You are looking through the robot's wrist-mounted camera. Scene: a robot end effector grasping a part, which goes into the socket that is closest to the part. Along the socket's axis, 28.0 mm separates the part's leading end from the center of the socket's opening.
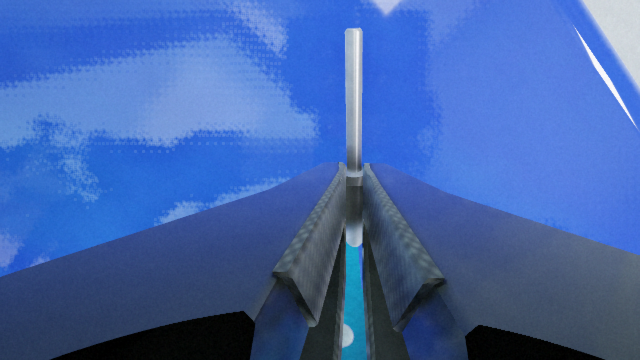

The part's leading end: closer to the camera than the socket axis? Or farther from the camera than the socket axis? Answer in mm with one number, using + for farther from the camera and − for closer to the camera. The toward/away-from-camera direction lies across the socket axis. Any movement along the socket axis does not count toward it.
3.4

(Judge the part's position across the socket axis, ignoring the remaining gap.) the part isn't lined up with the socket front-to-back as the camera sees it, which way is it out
back, away from the camera

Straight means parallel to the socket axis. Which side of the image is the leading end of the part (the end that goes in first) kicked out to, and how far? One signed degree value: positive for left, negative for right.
-9°

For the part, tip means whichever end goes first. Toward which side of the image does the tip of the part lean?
Right
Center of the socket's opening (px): x=339, y=334
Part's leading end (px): x=354, y=244
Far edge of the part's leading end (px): x=355, y=238
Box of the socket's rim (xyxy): [326, 323, 353, 346]
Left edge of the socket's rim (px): x=326, y=331
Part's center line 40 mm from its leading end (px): x=353, y=73
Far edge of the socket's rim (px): x=341, y=323
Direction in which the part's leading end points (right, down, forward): [0.05, 0.90, 0.44]
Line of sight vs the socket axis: 39°
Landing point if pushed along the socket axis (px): x=339, y=324
